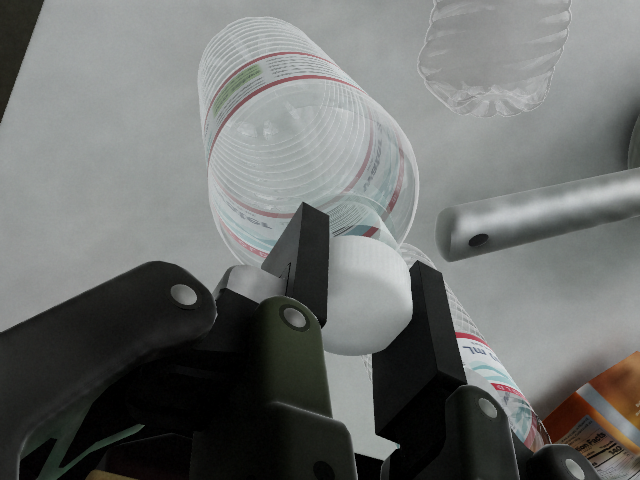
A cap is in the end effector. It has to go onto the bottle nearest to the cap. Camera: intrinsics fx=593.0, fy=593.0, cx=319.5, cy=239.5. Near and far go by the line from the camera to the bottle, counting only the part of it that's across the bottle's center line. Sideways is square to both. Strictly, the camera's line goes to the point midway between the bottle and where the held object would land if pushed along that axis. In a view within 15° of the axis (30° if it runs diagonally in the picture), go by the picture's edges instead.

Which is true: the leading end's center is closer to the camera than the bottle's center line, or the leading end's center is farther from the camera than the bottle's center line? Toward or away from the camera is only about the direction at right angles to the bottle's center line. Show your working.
Leading end at [351, 283], bottle at [342, 247]
Gap along the axis ≈ 11.3 mm
Pushed straight on, it lands at [340, 259]
Its miss has a component of 9.8 px farther from the camera
Scale that way ≈ 3.36 px/mm
Offset = 9.8 / 3.36 = 2.9 mm
So: Farther

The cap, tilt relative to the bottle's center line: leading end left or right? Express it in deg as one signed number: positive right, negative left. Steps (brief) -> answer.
Leading end at [351, 283]
10 mm back along its center line: [351, 312]
If it were straight, that would be at [362, 307]
The difference has a component of 12.1 px left
At about 4.52 px/mm, that's 12.1 / 4.52 = 2.7 mm
Its back end leans asin(2.7 / 10) = 16° that way, so its leading end points right
So: 16

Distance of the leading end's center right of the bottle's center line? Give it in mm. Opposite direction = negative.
-1.6

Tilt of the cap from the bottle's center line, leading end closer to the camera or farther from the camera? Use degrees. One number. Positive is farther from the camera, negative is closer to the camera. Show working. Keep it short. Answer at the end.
Leading end at [351, 283]
10 mm back along its center line: [351, 312]
If it were straight, that would be at [362, 307]
The difference has a component of 0.8 px farther from the camera
At about 3.58 px/mm, that's 0.8 / 3.58 = 0.2 mm
Its back end leans asin(0.2 / 10) = 1° that way, so its leading end points closer to the camera
So: -1
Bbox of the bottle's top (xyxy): [286, 195, 396, 295]
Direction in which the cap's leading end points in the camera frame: [0.05, -0.58, 0.81]
